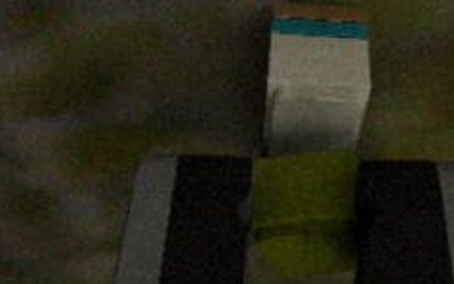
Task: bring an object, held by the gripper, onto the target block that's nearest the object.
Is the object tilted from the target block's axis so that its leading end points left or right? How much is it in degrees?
0°
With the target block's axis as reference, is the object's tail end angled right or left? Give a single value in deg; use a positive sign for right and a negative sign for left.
0
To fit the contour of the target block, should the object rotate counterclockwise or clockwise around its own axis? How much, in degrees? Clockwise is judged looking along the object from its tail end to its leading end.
20° clockwise
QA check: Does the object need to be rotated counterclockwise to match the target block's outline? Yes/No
No
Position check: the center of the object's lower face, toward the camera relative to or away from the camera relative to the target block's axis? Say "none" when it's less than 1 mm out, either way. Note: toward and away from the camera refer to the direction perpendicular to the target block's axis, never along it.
none
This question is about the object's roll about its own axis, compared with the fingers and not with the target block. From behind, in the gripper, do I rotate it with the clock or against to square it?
with
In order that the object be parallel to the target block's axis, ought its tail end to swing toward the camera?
yes
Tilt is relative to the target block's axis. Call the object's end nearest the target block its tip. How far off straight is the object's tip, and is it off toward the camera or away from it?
2°, toward the camera
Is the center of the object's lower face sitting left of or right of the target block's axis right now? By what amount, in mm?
0 mm
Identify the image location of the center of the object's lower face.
[312, 178]
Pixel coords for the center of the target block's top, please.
[311, 139]
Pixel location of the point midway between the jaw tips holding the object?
[305, 167]
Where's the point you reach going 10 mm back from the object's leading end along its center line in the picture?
[312, 245]
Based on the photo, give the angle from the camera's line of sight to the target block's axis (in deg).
58
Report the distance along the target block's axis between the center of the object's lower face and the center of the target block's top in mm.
7 mm
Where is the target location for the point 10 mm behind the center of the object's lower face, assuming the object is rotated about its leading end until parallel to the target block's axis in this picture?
[311, 244]
